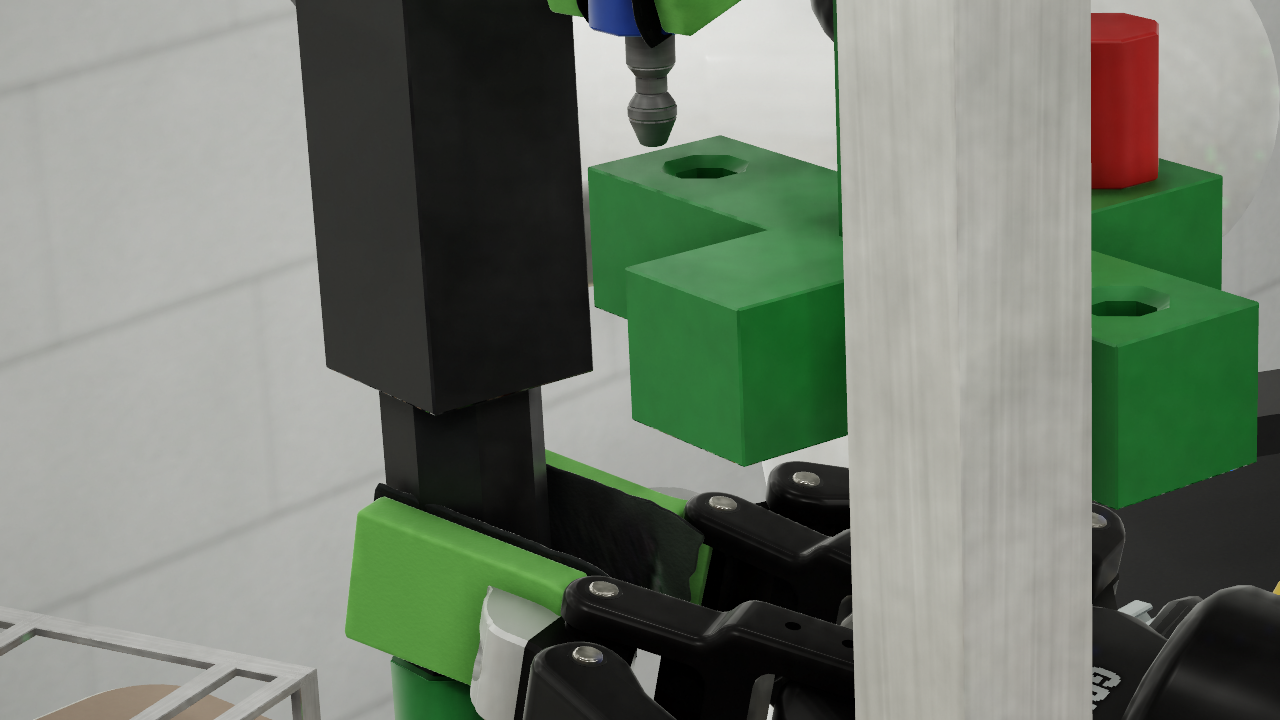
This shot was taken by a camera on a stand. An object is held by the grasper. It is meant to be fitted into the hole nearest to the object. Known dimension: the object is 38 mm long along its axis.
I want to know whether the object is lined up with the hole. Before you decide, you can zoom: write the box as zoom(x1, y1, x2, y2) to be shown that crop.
zoom(490, 0, 760, 270)
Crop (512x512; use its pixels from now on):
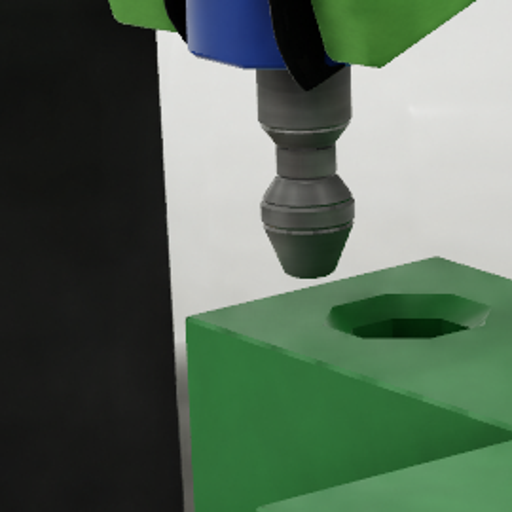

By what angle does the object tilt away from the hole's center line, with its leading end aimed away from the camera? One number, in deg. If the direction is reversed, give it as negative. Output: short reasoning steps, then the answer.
Leading end at x=309, y=274
10 mm back along its center line: x=305, y=142
If it were straight, that would be at x=304, y=143
The difference has a component of 1.3 px away from the camera
At about 3.41 px/mm, that's 1.3 / 3.41 = 0.4 mm
Its rear end leans asin(0.4 / 10) = 2° that way, so its leading end points towards the camera
So: -2

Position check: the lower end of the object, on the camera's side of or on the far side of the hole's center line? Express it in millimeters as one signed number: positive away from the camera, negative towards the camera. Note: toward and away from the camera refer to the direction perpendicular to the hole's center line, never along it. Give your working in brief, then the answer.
Leading end at x=309, y=274, hole at x=407, y=316
Gap along the axis ≈ 3.3 mm
Pushed straight in, it lands at x=311, y=317
Its miss has a component of 2.7 px away from the camera
Scale that way ≈ 3.72 px/mm
Offset = 2.7 / 3.72 = 0.7 mm
So: 0.7

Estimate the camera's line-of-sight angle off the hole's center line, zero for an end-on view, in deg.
74

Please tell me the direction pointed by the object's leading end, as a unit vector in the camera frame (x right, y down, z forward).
[0.03, 0.96, 0.29]
